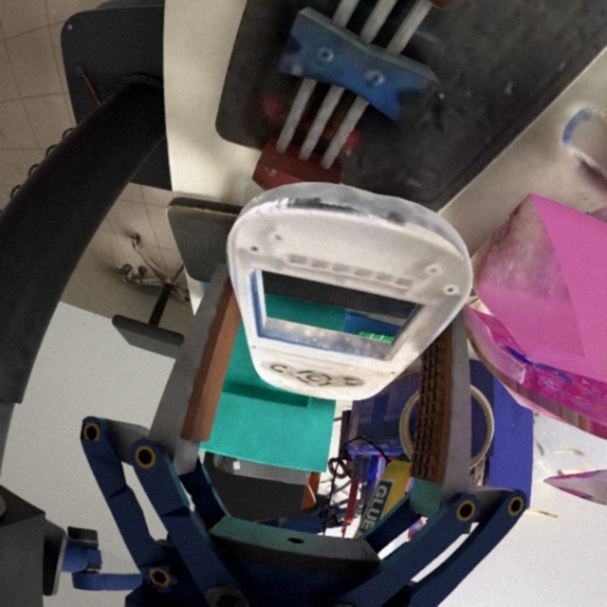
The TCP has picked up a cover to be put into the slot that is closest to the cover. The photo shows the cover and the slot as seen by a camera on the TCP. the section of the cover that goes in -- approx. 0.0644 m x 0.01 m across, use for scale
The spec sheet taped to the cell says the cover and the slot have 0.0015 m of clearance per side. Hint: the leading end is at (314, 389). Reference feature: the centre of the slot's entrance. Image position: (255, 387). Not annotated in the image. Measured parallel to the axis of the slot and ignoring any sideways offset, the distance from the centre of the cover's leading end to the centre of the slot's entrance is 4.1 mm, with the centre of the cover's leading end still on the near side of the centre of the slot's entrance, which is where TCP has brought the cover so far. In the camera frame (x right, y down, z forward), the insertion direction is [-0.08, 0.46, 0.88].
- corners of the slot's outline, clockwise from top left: (204, 366), (313, 387), (310, 408), (198, 386)
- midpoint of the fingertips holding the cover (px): (342, 283)
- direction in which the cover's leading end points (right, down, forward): [-0.07, 0.55, 0.83]
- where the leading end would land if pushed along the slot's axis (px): (313, 390)
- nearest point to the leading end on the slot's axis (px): (254, 386)

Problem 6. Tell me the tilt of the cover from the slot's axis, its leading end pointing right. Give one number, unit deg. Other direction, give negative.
0

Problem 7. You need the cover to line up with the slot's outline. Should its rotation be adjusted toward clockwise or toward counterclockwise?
It should be adjusted toward counterclockwise.

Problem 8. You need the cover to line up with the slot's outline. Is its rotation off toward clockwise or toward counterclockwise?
It's off toward clockwise.

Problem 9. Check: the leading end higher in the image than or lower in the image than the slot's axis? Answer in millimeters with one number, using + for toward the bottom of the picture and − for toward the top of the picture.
1.0

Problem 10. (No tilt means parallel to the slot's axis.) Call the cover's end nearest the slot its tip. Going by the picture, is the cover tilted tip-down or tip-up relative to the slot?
tip-down

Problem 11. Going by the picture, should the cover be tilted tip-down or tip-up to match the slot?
tip-up
